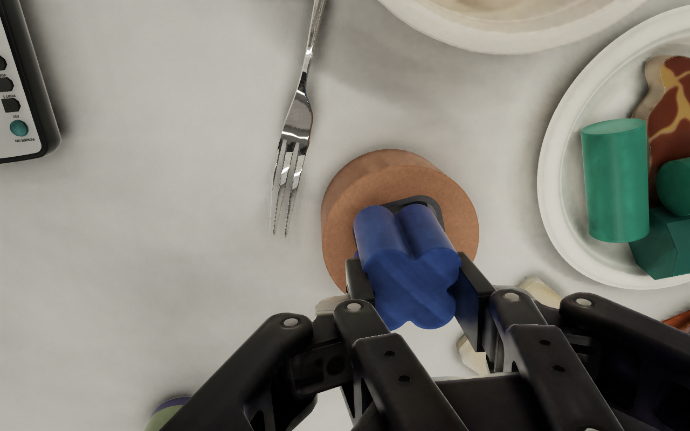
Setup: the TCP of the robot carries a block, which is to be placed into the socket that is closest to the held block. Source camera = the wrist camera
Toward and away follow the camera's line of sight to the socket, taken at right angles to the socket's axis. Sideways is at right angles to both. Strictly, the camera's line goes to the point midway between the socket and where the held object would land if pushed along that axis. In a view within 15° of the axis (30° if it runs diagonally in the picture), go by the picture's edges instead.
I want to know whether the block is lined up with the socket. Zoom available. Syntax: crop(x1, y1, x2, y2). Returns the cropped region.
crop(270, 130, 490, 350)
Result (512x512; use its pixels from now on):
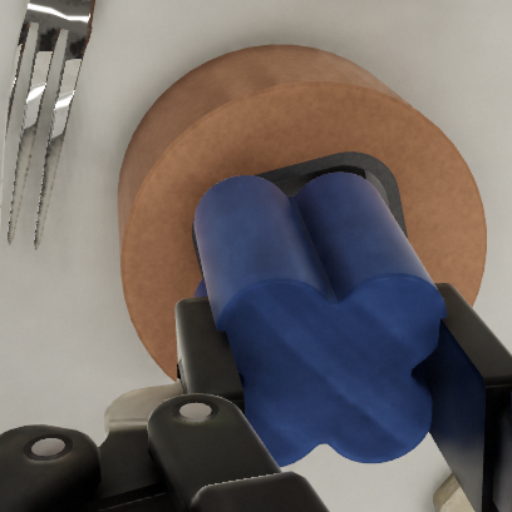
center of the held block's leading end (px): (286, 258)
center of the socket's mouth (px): (306, 263)
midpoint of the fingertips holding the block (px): (310, 337)
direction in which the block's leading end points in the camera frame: [-0.08, -0.43, 0.90]
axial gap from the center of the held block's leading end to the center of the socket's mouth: 11 mm
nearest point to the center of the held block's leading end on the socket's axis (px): (317, 284)

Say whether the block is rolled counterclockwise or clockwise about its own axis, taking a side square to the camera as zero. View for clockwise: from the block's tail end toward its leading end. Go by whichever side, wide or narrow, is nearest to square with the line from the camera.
clockwise

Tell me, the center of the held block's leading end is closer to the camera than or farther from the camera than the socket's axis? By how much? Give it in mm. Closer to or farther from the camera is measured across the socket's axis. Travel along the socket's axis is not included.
closer, 8 mm

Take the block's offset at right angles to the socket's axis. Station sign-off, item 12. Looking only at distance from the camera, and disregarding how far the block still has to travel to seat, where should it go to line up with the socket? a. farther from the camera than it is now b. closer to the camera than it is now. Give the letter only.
a

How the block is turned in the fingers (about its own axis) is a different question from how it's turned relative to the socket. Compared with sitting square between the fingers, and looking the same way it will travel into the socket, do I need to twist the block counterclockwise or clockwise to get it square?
counterclockwise

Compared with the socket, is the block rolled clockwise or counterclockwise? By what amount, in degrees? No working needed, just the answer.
clockwise, 14°

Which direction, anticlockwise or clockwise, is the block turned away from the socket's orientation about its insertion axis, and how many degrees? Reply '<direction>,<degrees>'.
clockwise,14

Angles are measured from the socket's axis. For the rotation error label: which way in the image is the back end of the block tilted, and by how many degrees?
Left, 3°

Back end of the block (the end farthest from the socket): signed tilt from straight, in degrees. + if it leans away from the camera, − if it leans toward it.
6°

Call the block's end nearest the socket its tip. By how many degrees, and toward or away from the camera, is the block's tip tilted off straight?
6 degrees, toward the camera.

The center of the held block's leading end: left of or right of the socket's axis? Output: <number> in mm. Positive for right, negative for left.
-3

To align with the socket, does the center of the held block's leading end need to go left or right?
right
